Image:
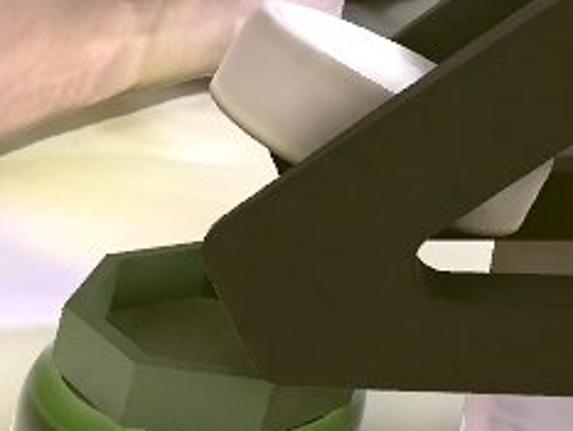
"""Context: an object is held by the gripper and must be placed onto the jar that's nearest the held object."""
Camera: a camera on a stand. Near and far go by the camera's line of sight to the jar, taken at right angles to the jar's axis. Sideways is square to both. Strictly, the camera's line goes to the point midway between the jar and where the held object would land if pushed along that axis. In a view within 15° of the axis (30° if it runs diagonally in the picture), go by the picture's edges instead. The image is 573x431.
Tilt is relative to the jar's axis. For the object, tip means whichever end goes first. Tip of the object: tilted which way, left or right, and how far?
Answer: 10° to the left
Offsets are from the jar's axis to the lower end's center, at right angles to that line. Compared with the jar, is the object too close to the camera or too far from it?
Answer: Too far
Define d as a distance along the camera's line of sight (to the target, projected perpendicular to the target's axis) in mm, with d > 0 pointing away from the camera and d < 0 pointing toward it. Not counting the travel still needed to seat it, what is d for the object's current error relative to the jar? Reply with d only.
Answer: 3.5
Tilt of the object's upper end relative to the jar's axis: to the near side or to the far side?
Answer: Far side
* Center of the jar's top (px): [238, 302]
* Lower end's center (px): [377, 157]
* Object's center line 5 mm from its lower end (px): [400, 115]
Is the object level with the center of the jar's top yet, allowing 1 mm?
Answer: No
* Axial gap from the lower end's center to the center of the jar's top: 16.9 mm
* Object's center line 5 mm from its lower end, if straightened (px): [391, 112]
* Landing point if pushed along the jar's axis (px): [333, 300]
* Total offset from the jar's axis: 9.1 mm
